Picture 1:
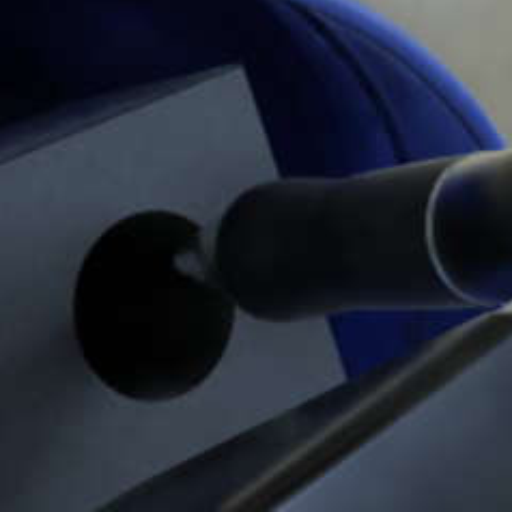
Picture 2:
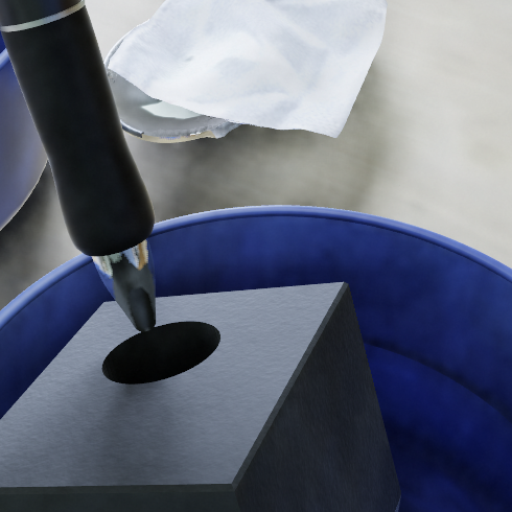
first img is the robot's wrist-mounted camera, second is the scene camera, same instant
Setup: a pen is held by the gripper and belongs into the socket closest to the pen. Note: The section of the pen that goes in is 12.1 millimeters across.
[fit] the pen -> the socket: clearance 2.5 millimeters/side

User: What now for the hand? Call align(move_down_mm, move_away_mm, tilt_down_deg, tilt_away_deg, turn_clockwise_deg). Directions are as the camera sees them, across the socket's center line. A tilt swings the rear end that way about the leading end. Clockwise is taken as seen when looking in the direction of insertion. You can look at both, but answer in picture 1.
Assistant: align(3.7, -2.0, 0, 1, 0)
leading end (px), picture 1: [185, 261]
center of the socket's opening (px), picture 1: [156, 305]
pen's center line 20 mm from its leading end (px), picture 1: [301, 248]
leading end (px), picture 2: [146, 327]
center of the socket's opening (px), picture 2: [161, 351]
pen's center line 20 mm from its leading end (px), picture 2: [104, 199]
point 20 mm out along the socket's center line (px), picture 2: [120, 221]
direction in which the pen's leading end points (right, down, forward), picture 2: [0.27, 0.90, 0.35]
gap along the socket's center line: 2 mm
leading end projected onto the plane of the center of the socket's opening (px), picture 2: [151, 341]
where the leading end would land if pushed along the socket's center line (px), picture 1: [173, 262]
